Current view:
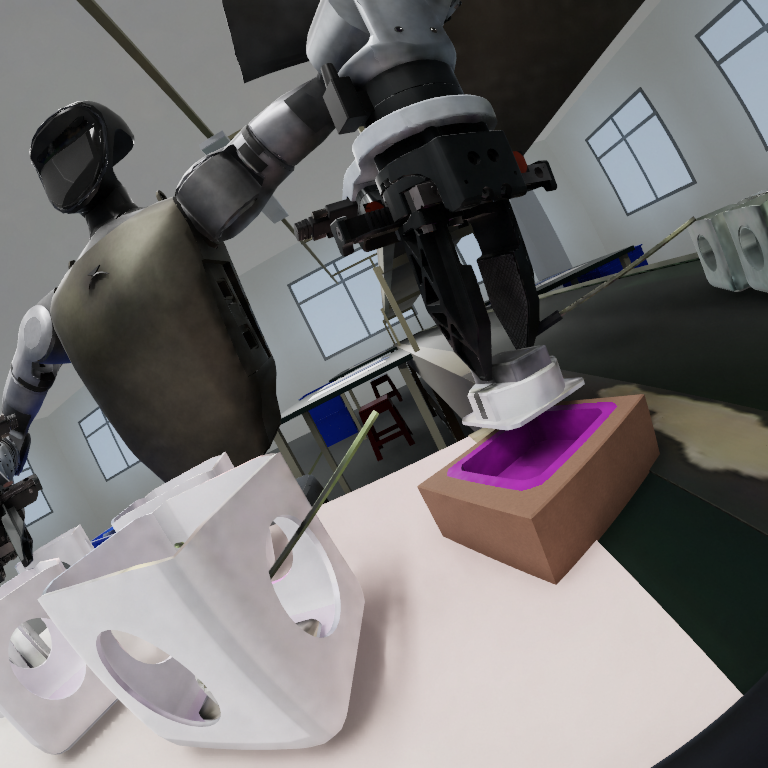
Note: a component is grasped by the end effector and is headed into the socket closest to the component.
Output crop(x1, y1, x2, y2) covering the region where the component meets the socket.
crop(410, 260, 680, 530)
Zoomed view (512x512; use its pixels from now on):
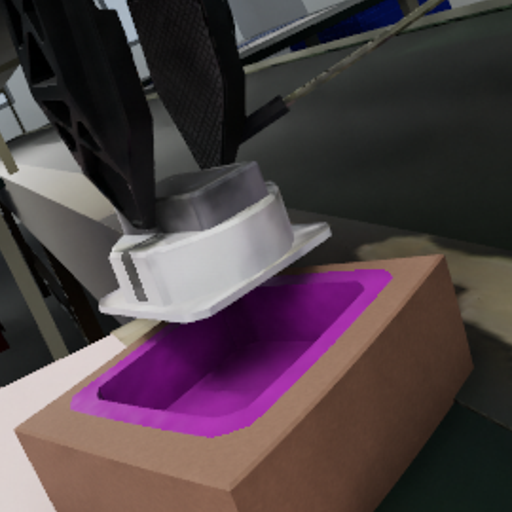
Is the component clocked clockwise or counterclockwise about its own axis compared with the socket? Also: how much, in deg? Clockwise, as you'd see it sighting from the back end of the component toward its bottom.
Clockwise, 6°
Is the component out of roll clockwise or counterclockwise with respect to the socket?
Clockwise
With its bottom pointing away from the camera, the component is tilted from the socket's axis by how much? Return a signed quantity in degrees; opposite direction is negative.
-1
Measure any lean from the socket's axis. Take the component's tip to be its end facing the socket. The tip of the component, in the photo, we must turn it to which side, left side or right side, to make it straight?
right
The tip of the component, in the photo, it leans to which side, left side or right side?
left
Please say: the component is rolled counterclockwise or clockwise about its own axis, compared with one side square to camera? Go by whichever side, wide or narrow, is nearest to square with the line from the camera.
Counterclockwise
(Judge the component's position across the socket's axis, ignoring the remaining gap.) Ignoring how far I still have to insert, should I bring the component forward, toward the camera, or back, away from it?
I should bring it forward.
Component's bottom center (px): [215, 277]
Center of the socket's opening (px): [229, 342]
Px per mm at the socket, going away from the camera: 1.7
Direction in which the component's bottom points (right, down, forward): [0.40, 0.91, 0.10]
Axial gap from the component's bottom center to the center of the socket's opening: 6.3 mm
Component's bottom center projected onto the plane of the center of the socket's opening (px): [224, 298]
